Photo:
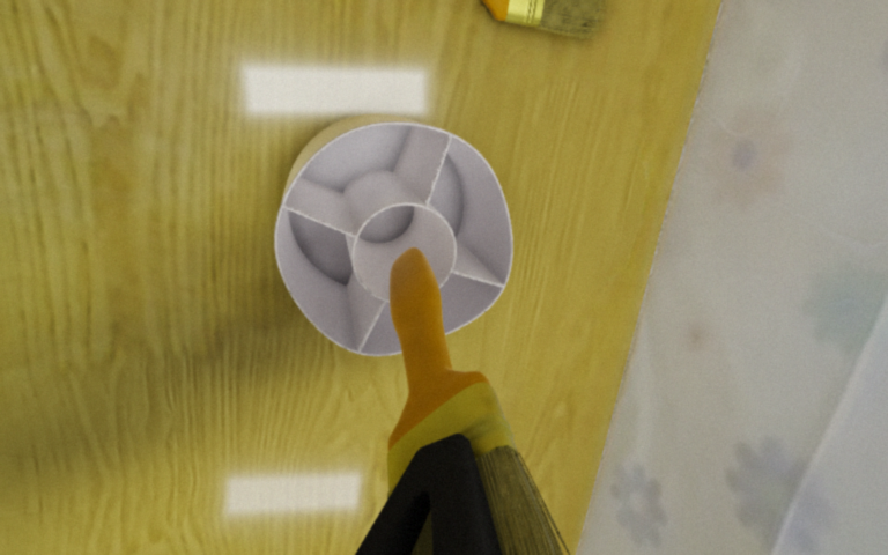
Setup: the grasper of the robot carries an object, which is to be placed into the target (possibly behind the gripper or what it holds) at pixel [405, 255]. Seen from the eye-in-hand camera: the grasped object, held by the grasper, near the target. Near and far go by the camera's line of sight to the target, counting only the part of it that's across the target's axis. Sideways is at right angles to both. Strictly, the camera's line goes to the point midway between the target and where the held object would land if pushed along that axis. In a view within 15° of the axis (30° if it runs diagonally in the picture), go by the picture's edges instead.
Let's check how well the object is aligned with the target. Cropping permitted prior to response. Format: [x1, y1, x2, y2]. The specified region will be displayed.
[320, 120, 520, 320]
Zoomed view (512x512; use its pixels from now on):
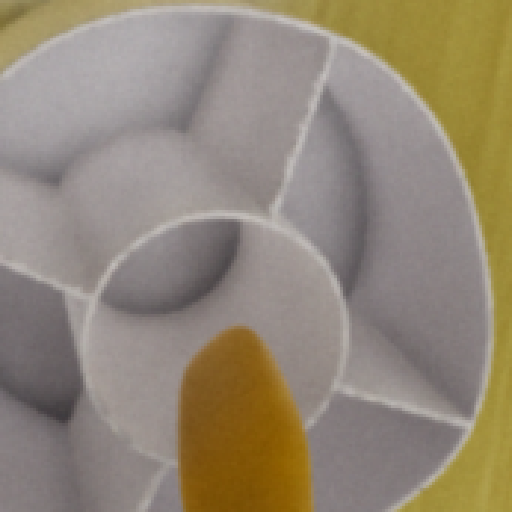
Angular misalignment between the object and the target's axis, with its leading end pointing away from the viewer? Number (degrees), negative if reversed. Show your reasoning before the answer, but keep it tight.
Leading end at (219, 348)
50 mm back along its center line: (245, 480)
If it were straight, that would be at (274, 446)
The difference has a component of 16.7 px away from the viewer
At about 5.92 px/mm, that's 16.7 / 5.92 = 2.8 mm
Its tail end leans asin(2.8 / 50) = 3° that way, so its leading end points toward the viewer
=> -3
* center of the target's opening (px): (218, 345)
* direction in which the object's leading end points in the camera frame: [-0.15, -0.44, 0.89]
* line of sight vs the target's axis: 20°
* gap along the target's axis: 2.8 mm
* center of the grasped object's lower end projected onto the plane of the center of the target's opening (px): (216, 344)
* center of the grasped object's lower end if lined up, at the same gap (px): (220, 349)
